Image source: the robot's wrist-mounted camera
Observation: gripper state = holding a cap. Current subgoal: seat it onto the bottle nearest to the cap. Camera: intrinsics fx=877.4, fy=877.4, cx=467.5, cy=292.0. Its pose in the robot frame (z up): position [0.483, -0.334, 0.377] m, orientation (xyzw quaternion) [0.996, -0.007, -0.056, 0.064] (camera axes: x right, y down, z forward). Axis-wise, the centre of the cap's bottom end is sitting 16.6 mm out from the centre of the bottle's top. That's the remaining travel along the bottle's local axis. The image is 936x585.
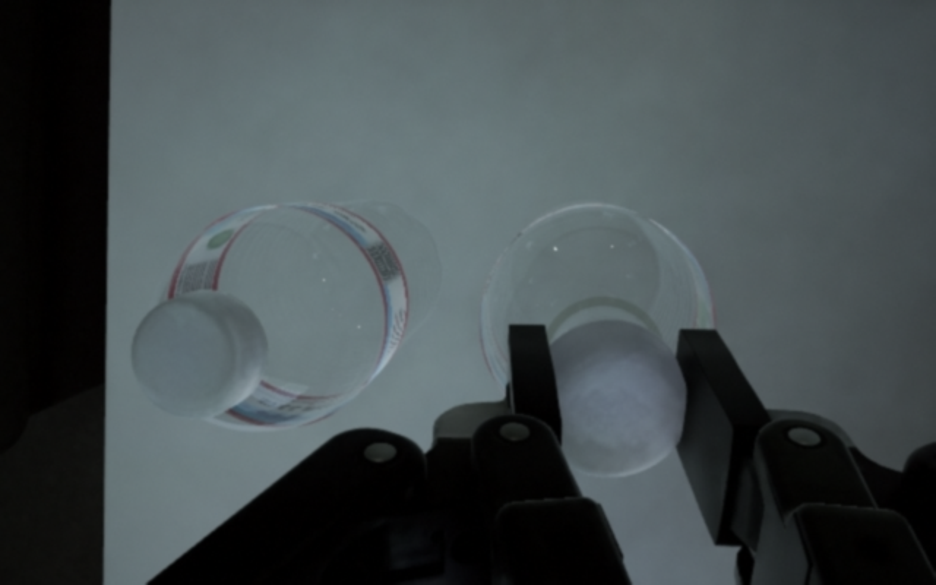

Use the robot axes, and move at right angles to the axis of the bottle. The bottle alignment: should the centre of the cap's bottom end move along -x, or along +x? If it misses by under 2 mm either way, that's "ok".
ok
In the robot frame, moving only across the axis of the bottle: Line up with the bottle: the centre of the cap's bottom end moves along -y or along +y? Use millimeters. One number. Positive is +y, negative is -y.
-0.3
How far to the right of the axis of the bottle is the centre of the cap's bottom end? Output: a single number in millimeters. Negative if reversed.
-0.5
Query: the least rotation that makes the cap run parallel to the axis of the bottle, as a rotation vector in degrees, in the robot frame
[-16, -5, 0]
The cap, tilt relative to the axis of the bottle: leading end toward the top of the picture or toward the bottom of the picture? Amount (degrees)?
Up, 16 degrees
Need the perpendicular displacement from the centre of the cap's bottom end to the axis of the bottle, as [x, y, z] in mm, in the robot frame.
[0.5, -0.3, 0.0]
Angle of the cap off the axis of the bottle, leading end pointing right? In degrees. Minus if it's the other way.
-5
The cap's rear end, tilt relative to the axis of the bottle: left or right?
Right
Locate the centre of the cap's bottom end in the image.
(605, 385)
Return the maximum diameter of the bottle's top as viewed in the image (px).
108 px
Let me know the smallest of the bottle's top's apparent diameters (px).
103 px
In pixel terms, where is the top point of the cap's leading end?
(610, 318)
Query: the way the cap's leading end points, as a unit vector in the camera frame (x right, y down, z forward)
[0.01, -0.39, 0.92]
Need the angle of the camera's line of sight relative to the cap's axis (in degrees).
30 degrees
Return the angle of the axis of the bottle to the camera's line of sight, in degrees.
12 degrees
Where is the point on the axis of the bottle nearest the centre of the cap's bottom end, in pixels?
(608, 387)
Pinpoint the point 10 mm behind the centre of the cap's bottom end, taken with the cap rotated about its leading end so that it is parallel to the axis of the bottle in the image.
(608, 398)
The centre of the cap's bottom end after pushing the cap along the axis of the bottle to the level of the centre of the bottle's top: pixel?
(602, 367)
